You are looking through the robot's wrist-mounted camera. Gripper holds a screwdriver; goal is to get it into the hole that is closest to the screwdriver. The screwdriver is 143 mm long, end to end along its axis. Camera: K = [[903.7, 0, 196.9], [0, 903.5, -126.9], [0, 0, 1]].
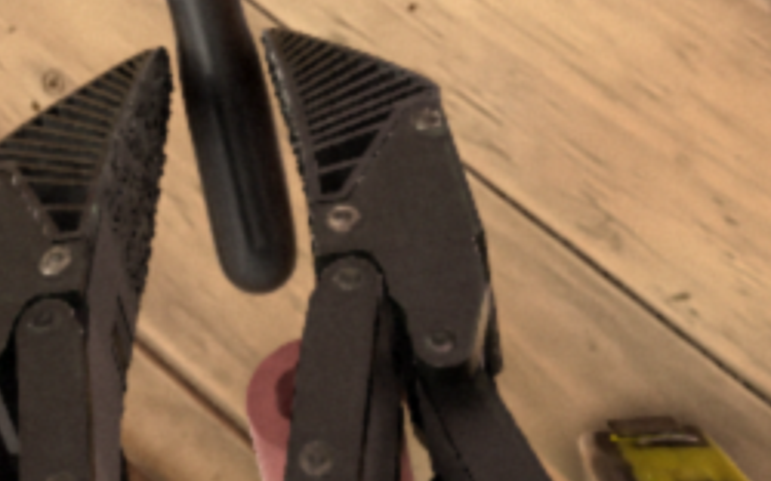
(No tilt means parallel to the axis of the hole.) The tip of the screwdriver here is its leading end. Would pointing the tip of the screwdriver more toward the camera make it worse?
Yes

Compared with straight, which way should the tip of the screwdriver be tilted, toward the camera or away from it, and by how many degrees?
Away from the camera, 9°

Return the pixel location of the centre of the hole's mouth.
(319, 390)

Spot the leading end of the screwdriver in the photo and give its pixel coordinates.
(265, 288)

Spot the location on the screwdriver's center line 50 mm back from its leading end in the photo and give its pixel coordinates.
(221, 80)

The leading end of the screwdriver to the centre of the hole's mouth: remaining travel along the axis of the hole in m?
0.0301 m

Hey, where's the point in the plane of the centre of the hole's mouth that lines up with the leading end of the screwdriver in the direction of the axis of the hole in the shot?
(289, 394)
